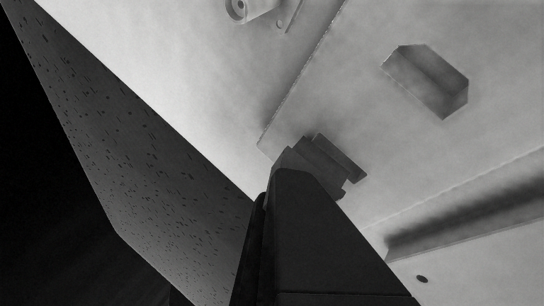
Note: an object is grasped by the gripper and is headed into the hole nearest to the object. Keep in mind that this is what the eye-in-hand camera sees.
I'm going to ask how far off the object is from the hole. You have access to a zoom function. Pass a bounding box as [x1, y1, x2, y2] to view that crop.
[260, 80, 400, 220]
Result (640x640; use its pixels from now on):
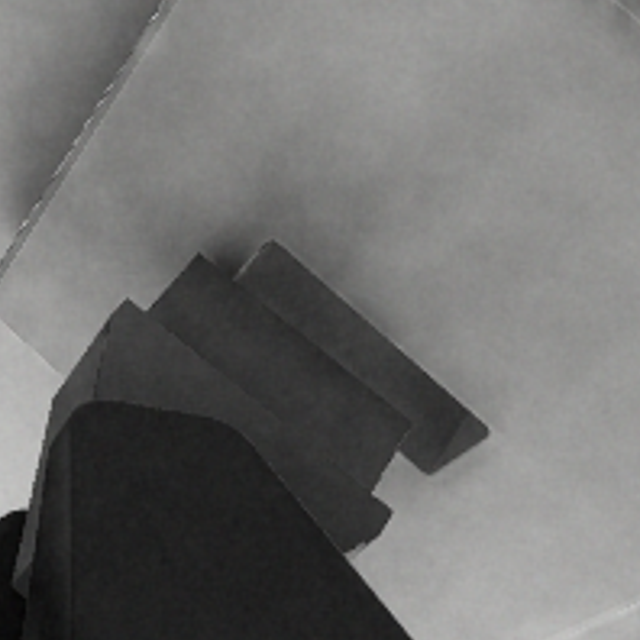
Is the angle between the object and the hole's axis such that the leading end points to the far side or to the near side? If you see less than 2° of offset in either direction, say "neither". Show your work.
If it were straight, the object would be seen about 49° from end-on
It's seen about 42° from end-on
Its rear end leans 49 - 42 = 7° to the near side, so its leading end points to the far side
So: far side
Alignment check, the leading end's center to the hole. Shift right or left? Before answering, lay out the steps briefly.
Leading end at x=280, y=364, hole at x=350, y=360
Gap along the axis ≈ 1.8 mm
Pushed straight in, it lands at x=293, y=348
Its miss has a component of 51.9 px left
Scale that way ≈ 14.48 px/mm
Offset = 51.9 / 14.48 = 3.6 mm
So: right
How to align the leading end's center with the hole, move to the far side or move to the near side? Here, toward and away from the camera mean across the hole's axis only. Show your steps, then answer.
Leading end at x=280, y=364, hole at x=350, y=360
Gap along the axis ≈ 1.8 mm
Pushed straight in, it lands at x=293, y=348
Its miss has a component of 25.2 px to the far side
Scale that way ≈ 9.74 px/mm
Offset = 25.2 / 9.74 = 2.6 mm
So: near side
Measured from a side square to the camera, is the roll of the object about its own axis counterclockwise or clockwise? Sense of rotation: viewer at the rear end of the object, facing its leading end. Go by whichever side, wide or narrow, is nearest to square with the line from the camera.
clockwise
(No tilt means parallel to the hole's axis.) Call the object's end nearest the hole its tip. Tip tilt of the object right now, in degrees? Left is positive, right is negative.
+2°
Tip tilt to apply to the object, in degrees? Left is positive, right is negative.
-2°
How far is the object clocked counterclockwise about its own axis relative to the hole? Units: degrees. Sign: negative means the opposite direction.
3
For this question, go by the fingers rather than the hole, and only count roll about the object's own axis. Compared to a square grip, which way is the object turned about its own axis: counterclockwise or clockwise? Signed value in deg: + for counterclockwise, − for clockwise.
-1
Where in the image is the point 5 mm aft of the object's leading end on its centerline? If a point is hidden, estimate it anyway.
x=251, y=404
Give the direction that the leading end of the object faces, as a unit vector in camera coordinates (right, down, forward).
[0.51, -0.53, 0.68]
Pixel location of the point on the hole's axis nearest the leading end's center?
x=338, y=376
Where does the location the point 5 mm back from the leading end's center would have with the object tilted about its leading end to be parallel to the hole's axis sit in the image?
x=246, y=407
